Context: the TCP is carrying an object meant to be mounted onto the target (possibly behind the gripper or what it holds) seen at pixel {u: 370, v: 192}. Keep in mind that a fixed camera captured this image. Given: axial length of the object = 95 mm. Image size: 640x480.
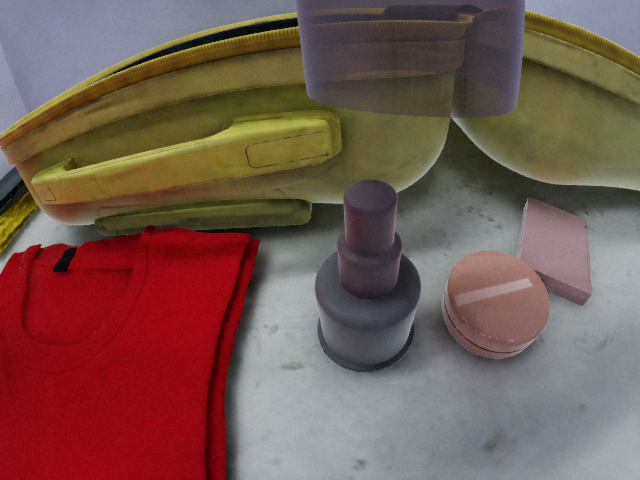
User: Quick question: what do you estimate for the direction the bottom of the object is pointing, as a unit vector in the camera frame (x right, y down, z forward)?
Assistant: [0.10, 0.76, 0.65]
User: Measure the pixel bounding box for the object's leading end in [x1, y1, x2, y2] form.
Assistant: [306, 70, 516, 117]
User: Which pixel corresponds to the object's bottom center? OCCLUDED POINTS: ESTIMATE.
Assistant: (412, 86)
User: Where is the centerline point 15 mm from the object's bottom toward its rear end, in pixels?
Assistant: (411, 24)
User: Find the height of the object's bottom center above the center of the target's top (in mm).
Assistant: 31 mm
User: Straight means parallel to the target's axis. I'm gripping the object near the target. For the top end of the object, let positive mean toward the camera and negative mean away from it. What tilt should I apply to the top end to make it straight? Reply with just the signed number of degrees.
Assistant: 4
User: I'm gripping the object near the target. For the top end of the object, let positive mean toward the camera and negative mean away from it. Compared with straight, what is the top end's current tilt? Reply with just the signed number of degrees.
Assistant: -4
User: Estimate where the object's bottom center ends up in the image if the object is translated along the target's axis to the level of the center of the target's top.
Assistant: (405, 190)
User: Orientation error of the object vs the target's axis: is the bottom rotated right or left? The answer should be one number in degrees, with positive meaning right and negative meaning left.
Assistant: 1
